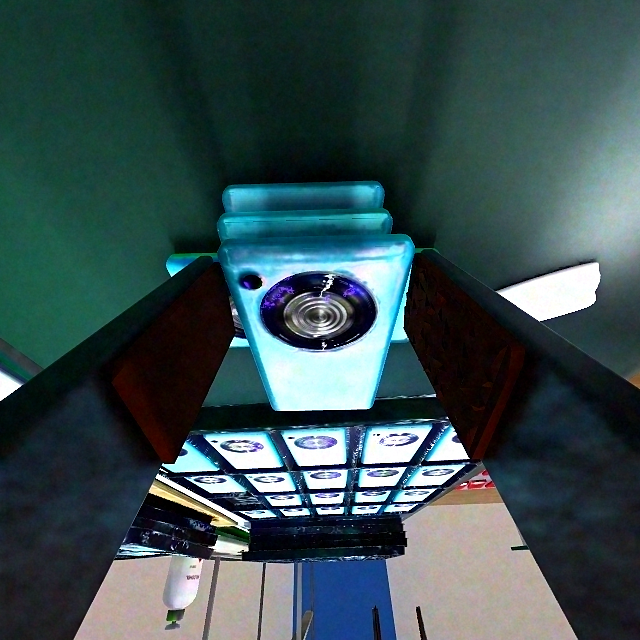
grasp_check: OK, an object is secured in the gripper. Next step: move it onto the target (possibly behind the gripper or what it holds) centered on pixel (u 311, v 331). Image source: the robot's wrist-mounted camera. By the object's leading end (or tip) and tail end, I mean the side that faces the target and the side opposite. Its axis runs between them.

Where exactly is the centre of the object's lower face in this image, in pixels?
[319, 344]

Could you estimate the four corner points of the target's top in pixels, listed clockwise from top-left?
[215, 226], [392, 220], [361, 386], [268, 389]

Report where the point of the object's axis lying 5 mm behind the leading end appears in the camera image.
[320, 354]

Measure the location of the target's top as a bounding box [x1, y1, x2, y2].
[215, 220, 392, 389]

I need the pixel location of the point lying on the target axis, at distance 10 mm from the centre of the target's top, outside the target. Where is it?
[311, 350]

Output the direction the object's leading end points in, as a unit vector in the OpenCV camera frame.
[-0.01, -0.75, 0.66]

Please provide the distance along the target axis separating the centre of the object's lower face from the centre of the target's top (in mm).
7

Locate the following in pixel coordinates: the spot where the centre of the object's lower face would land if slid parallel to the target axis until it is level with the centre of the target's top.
[319, 331]

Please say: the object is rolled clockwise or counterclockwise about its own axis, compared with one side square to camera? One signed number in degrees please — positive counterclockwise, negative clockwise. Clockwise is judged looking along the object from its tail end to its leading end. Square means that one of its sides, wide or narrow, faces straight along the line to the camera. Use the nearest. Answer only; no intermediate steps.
+1

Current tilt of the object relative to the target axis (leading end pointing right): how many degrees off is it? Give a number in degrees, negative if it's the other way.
+1

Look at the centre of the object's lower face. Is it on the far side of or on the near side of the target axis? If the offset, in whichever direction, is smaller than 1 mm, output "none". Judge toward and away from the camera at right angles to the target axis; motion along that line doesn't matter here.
none
